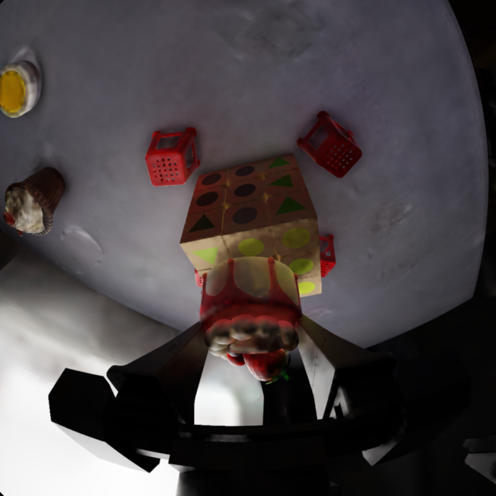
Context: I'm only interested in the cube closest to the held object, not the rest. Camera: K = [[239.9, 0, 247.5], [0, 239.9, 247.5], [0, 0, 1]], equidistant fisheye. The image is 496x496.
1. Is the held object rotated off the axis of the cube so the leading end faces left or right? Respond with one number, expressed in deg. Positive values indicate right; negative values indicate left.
-0.6
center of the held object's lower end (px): (248, 284)
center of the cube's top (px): (260, 273)
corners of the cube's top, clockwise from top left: (178, 244), (319, 216), (322, 294), (223, 309)
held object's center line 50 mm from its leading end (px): (251, 353)
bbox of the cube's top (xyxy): [178, 216, 322, 309]
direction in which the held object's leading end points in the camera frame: [-0.03, -0.73, 0.68]
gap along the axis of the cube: 9.3 mm
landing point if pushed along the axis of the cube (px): (248, 274)
